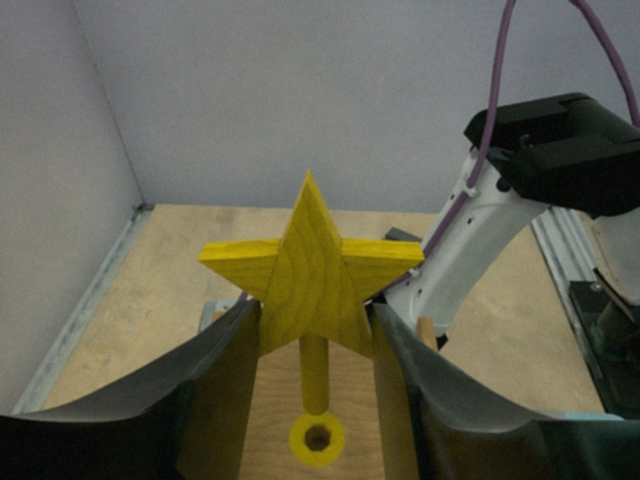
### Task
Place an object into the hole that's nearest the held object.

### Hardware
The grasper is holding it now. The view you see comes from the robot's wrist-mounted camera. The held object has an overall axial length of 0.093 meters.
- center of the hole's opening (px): [317, 437]
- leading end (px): [316, 407]
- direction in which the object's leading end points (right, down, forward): [0.02, 0.89, 0.47]
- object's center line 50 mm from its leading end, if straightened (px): [312, 328]
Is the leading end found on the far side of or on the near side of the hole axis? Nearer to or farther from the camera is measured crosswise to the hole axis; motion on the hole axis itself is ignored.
near side
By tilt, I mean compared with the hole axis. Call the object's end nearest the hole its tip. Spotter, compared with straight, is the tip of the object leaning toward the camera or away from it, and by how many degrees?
Toward the camera, 15°
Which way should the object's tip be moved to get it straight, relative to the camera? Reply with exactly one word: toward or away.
away
